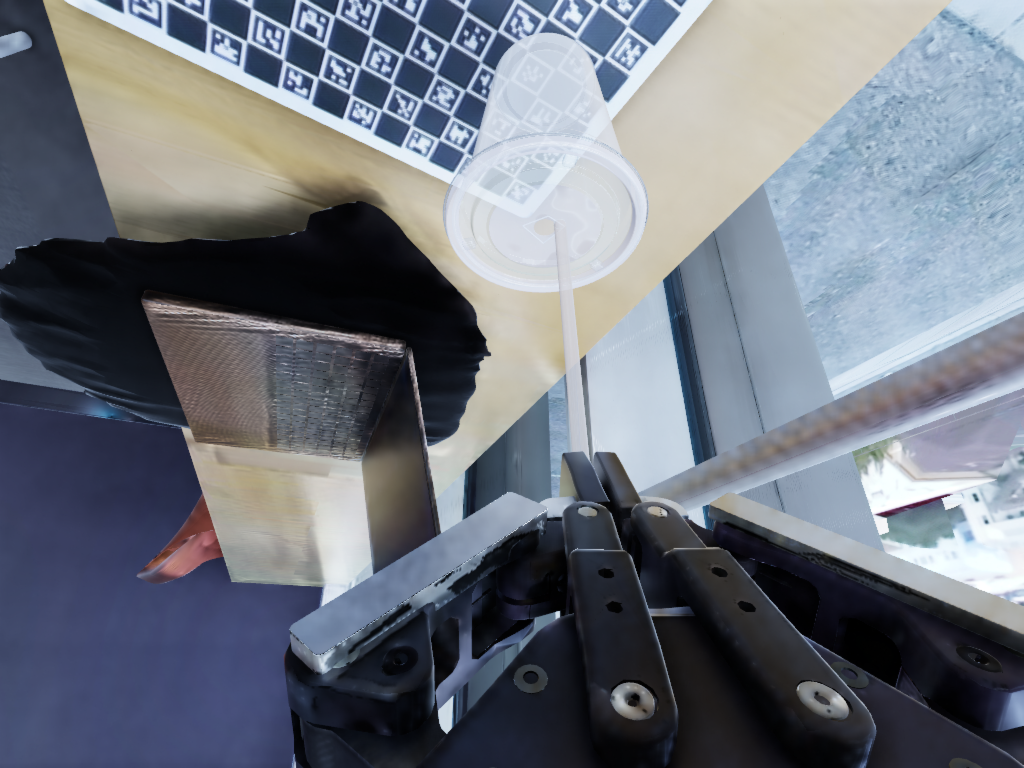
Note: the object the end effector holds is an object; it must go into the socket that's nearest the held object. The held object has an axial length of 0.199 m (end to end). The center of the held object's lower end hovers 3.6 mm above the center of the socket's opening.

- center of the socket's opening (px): (542, 230)
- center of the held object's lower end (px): (559, 224)
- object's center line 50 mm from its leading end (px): (566, 299)
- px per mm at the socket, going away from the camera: 1.5
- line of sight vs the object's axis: 39°
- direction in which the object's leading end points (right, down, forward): [-0.01, -0.83, 0.56]
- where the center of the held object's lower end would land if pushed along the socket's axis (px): (559, 218)
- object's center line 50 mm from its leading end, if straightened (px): (564, 306)
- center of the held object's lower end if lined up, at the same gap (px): (542, 235)
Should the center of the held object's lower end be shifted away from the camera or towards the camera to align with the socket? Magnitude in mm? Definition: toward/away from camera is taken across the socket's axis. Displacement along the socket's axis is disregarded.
away, 7 mm
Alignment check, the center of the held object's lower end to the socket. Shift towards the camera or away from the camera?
away
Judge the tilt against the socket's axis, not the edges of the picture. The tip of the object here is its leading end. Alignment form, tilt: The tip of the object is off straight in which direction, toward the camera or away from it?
The tip is off straight by 5° away from the camera.
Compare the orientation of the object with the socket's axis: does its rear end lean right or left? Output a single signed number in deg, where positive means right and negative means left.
1
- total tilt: 5°
